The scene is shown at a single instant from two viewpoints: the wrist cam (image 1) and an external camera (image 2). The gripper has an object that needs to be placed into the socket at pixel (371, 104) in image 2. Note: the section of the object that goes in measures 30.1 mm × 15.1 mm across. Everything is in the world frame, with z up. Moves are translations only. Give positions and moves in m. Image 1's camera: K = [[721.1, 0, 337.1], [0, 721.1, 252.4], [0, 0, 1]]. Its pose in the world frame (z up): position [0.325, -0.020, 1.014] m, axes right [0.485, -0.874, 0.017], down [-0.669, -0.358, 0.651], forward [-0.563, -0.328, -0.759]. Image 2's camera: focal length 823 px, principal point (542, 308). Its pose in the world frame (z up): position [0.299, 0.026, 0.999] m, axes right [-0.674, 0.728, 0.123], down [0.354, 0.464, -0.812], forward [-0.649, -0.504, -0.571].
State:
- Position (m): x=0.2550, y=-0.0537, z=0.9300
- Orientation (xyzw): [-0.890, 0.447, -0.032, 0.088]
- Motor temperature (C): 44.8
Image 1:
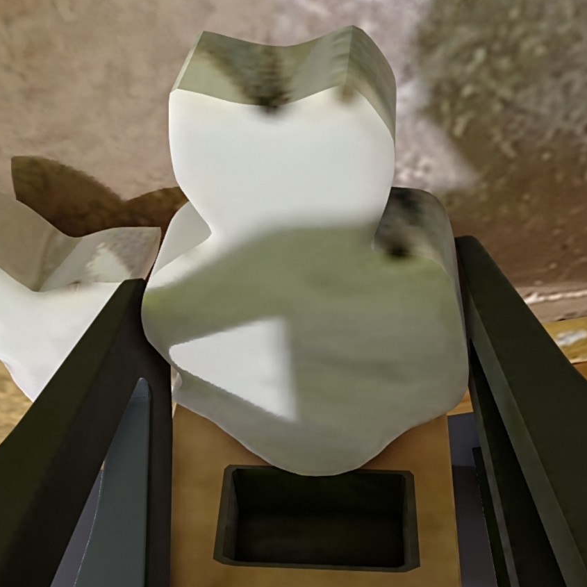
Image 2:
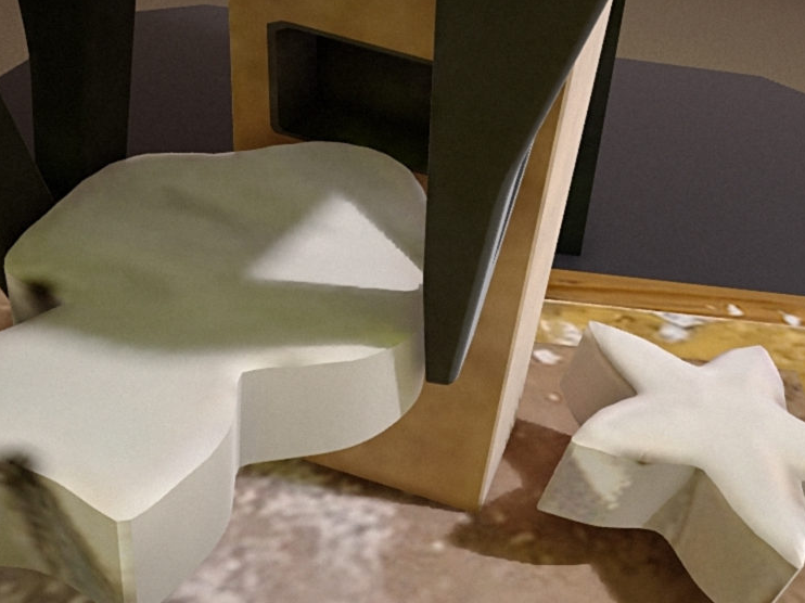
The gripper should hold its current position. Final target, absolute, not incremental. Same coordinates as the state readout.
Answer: x=0.2550, y=-0.0537, z=0.9300
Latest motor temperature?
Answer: 44.8 C
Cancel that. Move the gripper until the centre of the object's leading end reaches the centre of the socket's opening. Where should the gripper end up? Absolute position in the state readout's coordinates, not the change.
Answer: x=0.2547, y=-0.0550, z=0.9443
